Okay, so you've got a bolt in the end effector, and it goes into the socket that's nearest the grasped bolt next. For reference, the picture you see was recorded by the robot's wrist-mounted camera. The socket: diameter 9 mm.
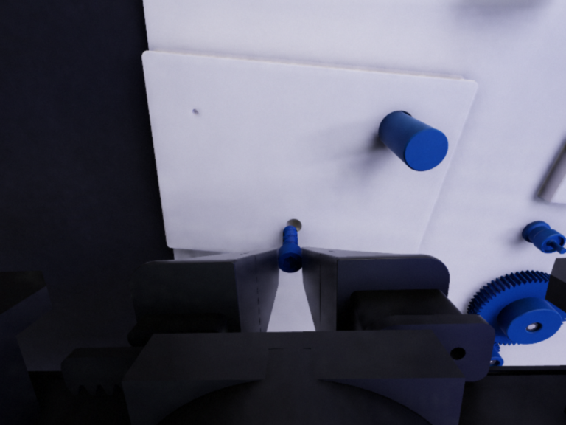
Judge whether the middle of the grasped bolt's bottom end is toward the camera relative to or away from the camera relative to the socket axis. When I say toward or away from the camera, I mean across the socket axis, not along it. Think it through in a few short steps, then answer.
Leading end at (290, 231), socket at (293, 226)
Gap along the axis ≈ 2.6 mm
Pushed straight in, it lands at (290, 229)
Its miss has a component of 3.1 px away from the camera
Scale that way ≈ 1.49 px/mm
Offset = 3.1 / 1.49 = 2.1 mm
Answer: Away
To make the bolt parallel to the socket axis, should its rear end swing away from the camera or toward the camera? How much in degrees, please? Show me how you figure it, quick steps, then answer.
If it were straight, the bolt would be seen about 32° from end-on
It's seen about 32° from end-on
Its rear end leans 32 - 32 = 0°
Answer: 0 deg
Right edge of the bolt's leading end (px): (297, 231)
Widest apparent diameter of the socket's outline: 16 px
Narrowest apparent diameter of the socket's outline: 13 px
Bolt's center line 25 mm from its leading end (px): (290, 258)
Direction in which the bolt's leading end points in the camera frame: [0.02, -0.47, 0.88]
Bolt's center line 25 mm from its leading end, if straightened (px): (289, 258)
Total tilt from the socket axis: 1 deg
